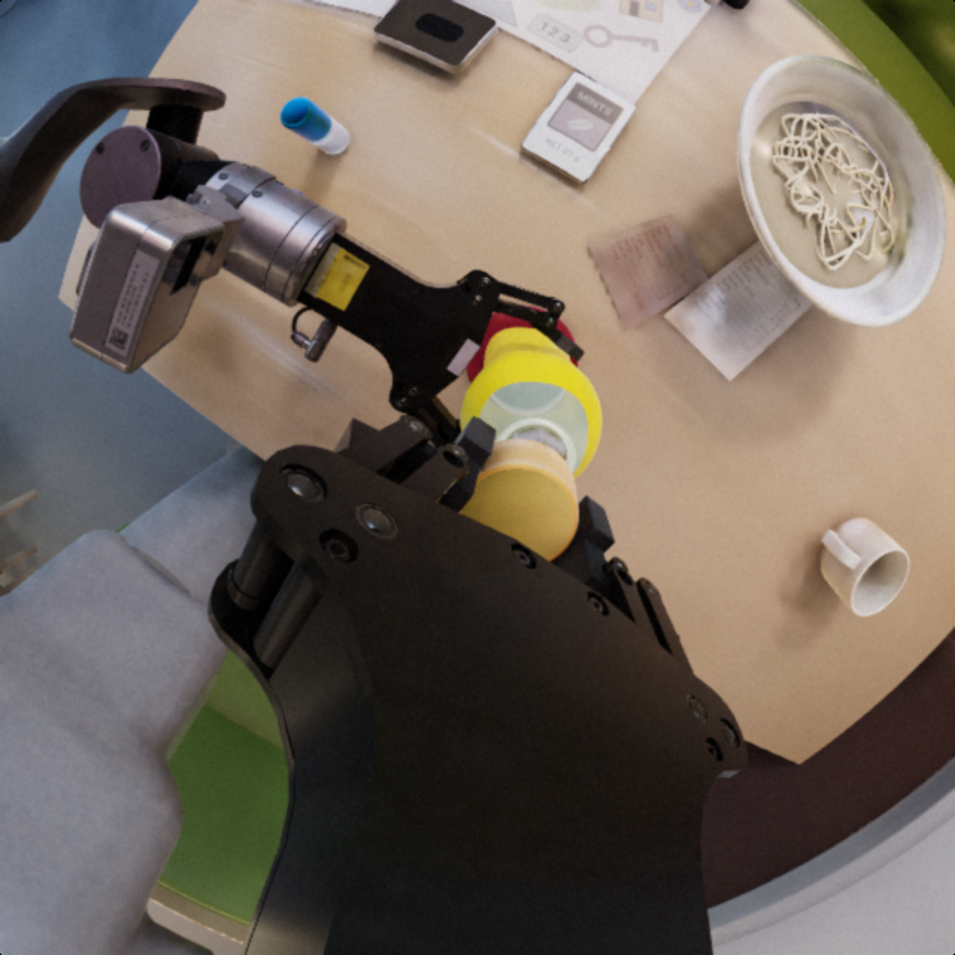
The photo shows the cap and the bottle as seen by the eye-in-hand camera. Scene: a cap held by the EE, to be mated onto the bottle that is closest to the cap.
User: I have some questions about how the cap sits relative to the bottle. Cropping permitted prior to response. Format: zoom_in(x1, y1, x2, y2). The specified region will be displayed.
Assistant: zoom_in(360, 270, 650, 560)
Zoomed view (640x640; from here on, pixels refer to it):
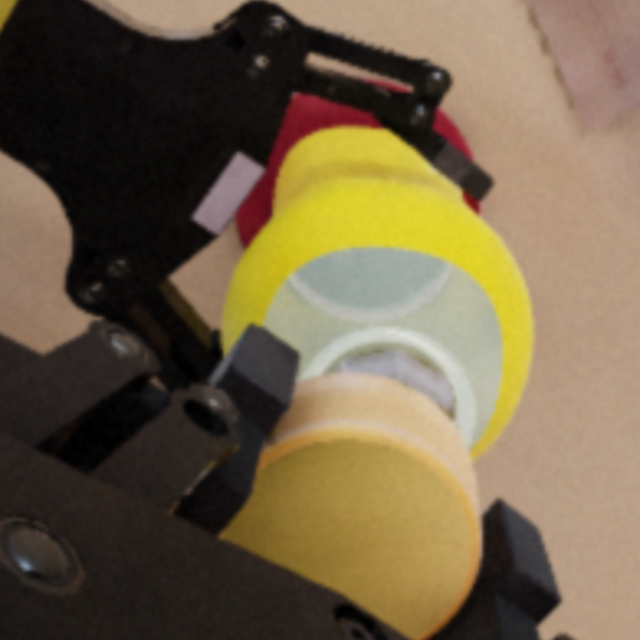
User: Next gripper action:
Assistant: Move the cap 5.5 mm to the right and 9.8 mm further from the camera. Then push it straight on.
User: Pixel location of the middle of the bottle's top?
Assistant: [386, 447]
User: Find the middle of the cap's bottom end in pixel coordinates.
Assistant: [348, 490]
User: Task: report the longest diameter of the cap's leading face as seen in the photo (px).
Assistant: 250
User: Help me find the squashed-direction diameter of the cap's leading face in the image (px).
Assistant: 227
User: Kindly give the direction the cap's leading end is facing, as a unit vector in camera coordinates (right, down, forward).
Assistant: [0.09, -0.40, 0.91]
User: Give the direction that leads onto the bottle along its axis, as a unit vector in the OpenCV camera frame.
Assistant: [0.09, -0.39, 0.92]
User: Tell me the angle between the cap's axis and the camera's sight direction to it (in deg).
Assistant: 26
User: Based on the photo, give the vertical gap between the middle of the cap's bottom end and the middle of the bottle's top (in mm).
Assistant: 37.1
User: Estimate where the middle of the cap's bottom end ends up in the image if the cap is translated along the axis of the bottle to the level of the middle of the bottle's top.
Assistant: [349, 391]
